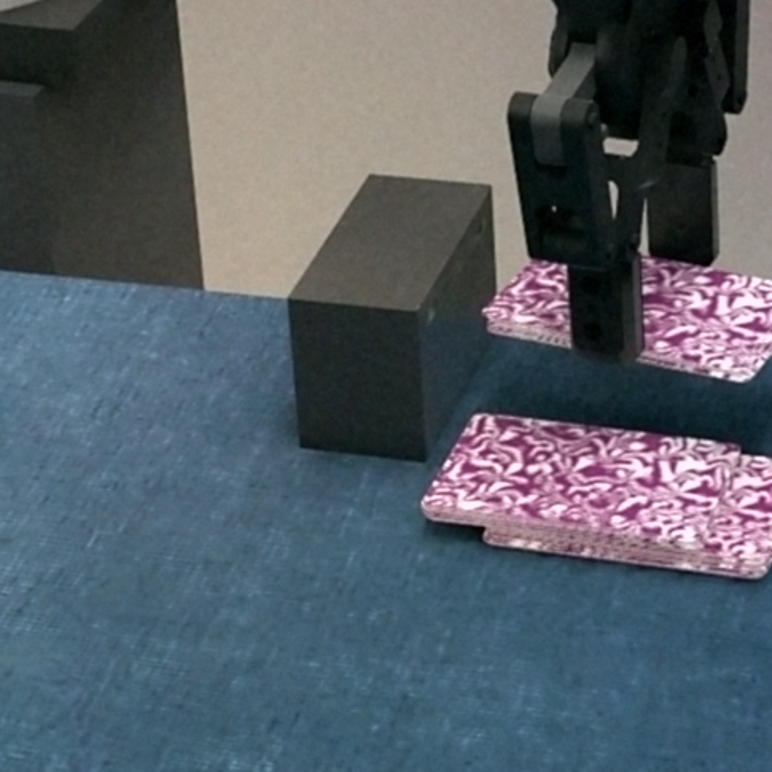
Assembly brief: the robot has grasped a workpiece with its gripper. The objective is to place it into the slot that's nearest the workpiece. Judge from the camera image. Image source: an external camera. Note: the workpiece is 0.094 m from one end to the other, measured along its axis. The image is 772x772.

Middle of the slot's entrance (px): (456, 269)
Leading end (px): (513, 280)
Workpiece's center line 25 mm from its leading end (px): (585, 294)
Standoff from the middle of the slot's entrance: 19 mm
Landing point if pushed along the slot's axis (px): (457, 275)
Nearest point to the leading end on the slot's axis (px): (512, 274)
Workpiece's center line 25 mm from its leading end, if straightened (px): (589, 288)

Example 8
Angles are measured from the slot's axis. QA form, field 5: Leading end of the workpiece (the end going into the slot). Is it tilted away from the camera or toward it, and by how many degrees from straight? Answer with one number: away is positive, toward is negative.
6°

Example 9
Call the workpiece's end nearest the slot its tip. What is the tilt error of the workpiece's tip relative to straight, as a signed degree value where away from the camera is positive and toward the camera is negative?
+6°

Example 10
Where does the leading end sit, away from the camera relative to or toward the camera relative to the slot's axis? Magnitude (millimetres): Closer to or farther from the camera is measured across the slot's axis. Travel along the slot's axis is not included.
Away, 2 mm

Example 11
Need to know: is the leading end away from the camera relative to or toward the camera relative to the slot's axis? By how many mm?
Away, 2 mm

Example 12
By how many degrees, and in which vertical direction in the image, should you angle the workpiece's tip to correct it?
5° down
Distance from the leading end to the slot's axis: 3 mm
